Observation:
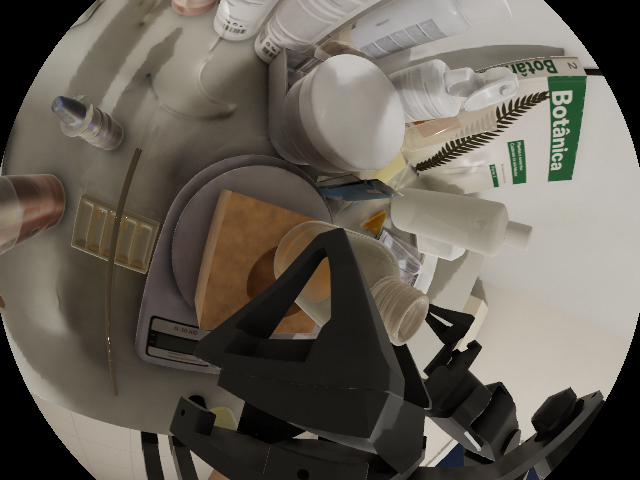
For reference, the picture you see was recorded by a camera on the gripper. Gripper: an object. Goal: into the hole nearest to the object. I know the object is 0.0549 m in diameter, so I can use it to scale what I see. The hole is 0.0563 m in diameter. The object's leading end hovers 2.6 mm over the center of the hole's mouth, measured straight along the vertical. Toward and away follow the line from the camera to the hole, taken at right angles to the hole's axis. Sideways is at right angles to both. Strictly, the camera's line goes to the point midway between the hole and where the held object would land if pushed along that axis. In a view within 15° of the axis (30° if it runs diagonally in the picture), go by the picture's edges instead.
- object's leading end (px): (308,259)
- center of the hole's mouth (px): (286,283)
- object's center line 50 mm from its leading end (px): (357,288)
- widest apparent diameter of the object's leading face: 77 px
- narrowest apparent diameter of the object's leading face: 62 px
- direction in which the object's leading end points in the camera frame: [-0.55, -0.25, 0.80]
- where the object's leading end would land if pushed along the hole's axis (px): (307,257)
